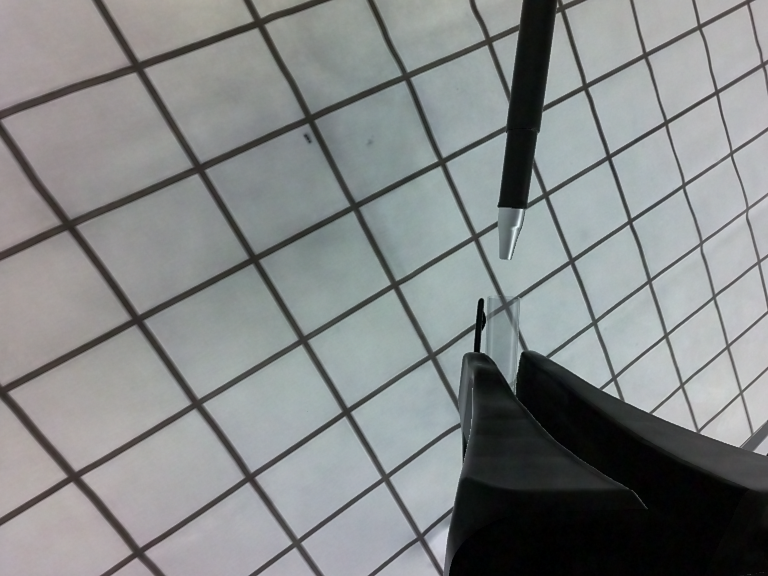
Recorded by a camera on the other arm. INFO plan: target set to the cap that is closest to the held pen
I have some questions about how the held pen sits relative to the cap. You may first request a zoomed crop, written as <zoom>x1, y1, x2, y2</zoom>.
<zoom>440, 130, 640, 330</zoom>
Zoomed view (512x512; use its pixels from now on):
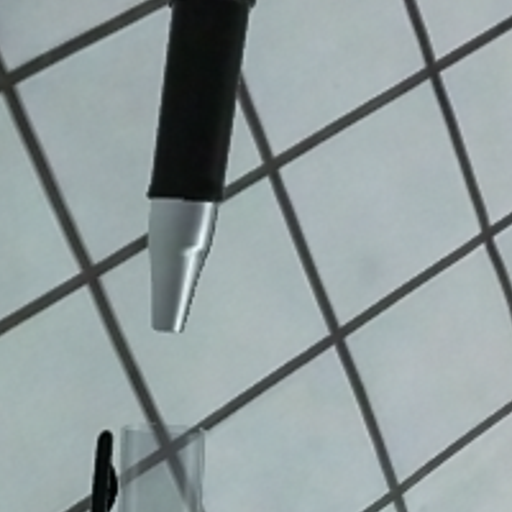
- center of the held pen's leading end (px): (167, 332)
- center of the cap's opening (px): (163, 428)
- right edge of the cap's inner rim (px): (203, 430)
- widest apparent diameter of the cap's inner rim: 79 px
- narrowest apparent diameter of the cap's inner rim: 8 px
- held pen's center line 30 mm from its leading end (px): (202, 68)
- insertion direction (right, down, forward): [-0.01, 1.00, 0.10]
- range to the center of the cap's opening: 11.9 cm
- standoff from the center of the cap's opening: 11.6 mm
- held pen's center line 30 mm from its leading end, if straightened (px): (179, 72)
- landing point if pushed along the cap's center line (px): (162, 428)
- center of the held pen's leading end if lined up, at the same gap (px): (167, 332)

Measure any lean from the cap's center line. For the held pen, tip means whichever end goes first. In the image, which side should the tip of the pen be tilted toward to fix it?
Right

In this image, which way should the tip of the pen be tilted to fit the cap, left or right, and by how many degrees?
Right, 4.7 degrees

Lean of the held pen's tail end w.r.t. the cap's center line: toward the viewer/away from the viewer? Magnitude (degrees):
toward, 3.9°

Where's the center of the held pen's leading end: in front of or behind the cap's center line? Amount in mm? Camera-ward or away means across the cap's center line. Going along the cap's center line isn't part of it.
Unclear from this view: probably between 5.0 mm in front and 7.0 mm behind. I'd look again from closer, or from another side.
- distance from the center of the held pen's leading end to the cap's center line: 0.3 mm
